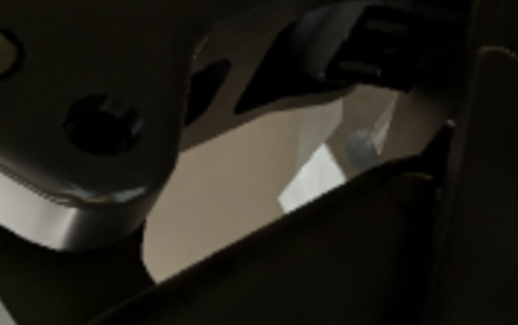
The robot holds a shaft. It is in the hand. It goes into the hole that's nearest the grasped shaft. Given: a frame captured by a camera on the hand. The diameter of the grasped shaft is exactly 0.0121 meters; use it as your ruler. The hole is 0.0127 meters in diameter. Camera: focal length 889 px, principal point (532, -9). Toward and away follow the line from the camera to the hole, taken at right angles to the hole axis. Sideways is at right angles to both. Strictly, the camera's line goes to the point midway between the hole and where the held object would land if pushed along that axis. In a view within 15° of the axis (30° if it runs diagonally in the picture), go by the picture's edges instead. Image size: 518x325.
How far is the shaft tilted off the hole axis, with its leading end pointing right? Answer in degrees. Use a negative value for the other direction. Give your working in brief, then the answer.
Leading end at (396, 144)
10 mm back along its center line: (419, 115)
If it were straight, that would be at (421, 116)
The difference has a component of 2.1 px left
At about 4.86 px/mm, that's 2.1 / 4.86 = 0.4 mm
Its rear end leans asin(0.4 / 10) = 2° that way, so its leading end points right
Answer: 2
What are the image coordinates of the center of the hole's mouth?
(371, 154)
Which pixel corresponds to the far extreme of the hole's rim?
(385, 139)
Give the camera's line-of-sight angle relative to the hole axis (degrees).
47
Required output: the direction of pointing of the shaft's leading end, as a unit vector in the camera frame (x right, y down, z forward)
[-0.54, 0.67, 0.51]
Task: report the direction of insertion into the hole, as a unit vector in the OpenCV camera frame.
[-0.58, 0.66, 0.48]
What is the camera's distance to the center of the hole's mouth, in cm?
19.8 cm
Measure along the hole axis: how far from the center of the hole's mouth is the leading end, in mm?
7.0 mm
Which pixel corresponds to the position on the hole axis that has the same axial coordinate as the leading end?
(388, 135)
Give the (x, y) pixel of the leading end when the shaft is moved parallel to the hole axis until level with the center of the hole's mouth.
(380, 163)
